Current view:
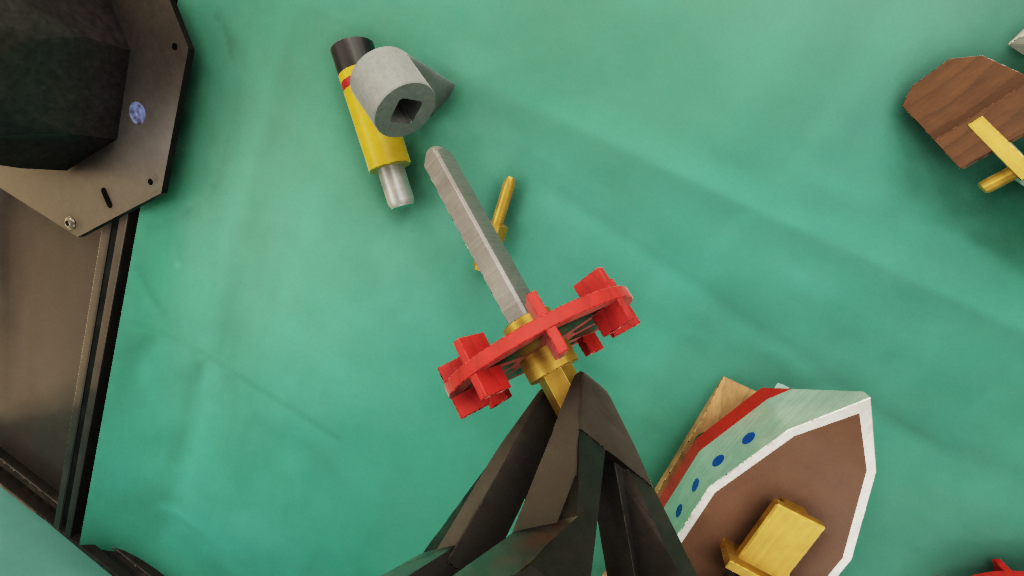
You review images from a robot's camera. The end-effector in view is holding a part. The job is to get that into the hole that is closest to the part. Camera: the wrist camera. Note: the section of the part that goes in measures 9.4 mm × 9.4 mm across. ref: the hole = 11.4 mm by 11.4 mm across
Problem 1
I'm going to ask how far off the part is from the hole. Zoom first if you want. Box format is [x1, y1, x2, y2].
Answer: [370, 70, 540, 240]
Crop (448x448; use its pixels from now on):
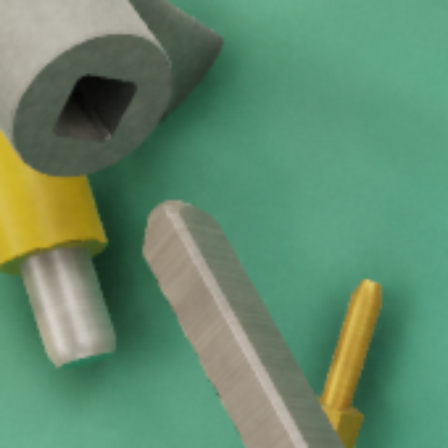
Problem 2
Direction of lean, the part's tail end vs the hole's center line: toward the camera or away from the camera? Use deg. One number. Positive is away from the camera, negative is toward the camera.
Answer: -4
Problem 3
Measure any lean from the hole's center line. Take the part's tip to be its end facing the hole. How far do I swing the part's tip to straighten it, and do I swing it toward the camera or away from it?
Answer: 4°, toward the camera
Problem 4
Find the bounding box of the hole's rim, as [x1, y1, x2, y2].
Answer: [48, 73, 140, 142]
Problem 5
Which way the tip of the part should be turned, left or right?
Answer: It should be turned to the left.
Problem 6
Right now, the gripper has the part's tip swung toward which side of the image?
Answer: Right
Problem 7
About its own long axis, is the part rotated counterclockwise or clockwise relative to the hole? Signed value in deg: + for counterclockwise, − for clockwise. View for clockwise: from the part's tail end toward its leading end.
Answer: -3
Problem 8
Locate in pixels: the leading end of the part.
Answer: (167, 214)
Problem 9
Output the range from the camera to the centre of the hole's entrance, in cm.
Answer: 18.9 cm
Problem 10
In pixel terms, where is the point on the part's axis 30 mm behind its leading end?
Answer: (254, 373)
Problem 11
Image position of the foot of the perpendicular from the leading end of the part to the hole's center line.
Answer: (164, 208)
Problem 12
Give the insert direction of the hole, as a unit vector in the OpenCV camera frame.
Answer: [-0.55, -0.80, 0.22]
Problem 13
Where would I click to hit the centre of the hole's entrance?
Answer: (95, 109)
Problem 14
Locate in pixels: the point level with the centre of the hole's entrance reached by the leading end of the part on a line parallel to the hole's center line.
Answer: (98, 116)
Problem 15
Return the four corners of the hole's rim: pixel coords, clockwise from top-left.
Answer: (80, 73), (140, 83), (108, 142), (48, 135)
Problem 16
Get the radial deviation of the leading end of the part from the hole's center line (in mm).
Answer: 1.8 mm
